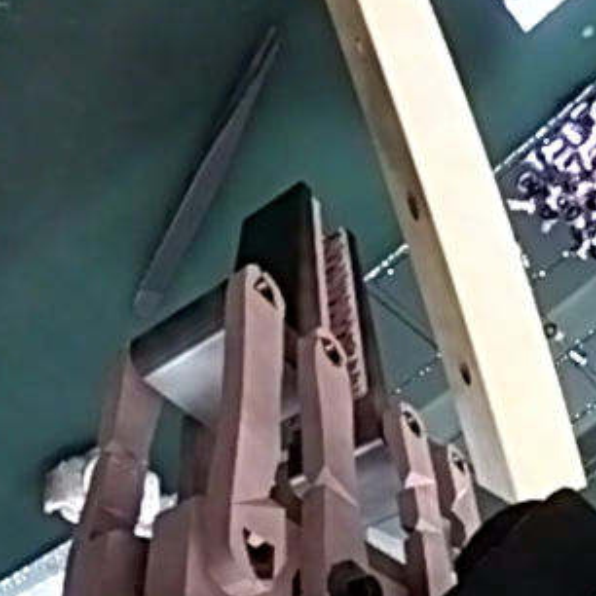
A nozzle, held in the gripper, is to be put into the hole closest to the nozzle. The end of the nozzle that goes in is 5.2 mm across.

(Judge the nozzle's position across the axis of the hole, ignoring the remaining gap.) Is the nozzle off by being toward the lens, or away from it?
Away from the lens, 6.8 mm.

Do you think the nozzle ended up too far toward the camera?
No

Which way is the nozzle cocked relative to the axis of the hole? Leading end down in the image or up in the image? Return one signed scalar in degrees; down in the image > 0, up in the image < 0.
-4
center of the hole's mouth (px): (412, 204)
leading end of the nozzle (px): (321, 232)
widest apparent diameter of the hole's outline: 37 px
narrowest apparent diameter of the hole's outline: 9 px
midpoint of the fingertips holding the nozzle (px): (299, 237)
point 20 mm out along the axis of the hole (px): (337, 225)
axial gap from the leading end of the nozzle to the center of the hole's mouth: 23.7 mm
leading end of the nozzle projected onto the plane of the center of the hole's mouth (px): (406, 207)
